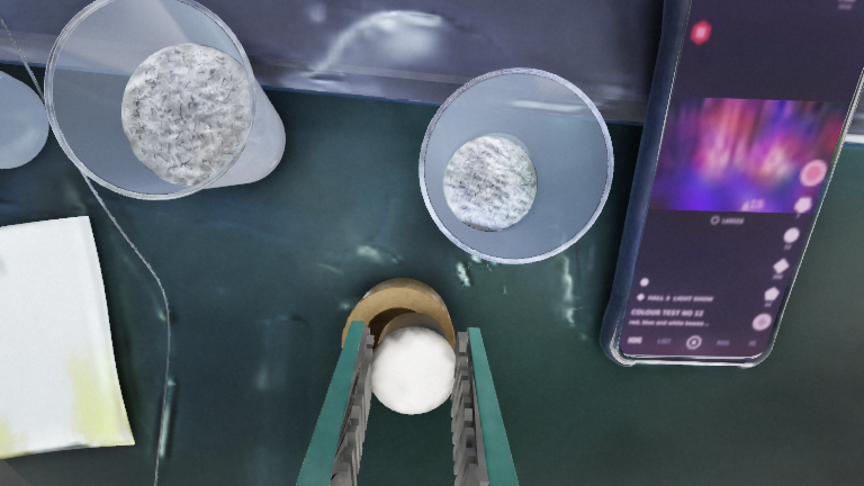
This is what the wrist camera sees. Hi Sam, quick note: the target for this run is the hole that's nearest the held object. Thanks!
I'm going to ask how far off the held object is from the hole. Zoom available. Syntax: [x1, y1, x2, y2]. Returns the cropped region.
[300, 250, 490, 440]
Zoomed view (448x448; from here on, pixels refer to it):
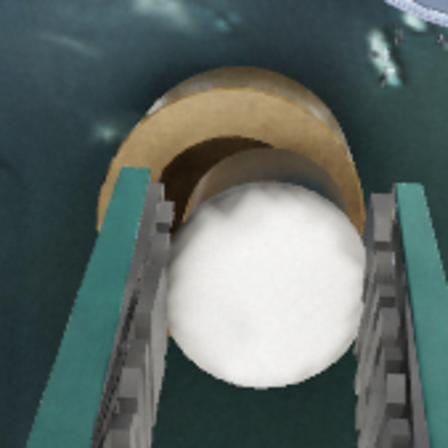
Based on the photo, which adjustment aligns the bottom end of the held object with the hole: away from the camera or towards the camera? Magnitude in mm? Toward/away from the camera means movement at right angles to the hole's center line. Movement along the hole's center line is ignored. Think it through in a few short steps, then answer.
Leading end at [267, 225], hole at [231, 220]
Gap along the axis ≈ 3.2 mm
Pushed straight in, it lands at [267, 219]
Its miss has a component of 5.4 px towards the camera
Scale that way ≈ 5.69 px/mm
Offset = 5.4 / 5.69 = 0.9 mm
So: away, 0.9 mm
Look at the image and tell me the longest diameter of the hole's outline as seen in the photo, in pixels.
172 px
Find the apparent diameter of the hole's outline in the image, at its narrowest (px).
167 px
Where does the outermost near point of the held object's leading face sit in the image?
[277, 145]
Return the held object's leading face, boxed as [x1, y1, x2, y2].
[184, 145, 348, 304]
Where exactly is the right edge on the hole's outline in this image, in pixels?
[316, 230]
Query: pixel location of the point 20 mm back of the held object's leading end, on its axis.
[266, 283]
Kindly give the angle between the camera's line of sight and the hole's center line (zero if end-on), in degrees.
20°
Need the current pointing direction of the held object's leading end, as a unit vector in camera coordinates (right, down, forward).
[-0.05, -0.09, 0.99]
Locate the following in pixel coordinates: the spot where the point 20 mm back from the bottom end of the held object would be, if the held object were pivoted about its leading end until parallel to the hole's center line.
[263, 276]
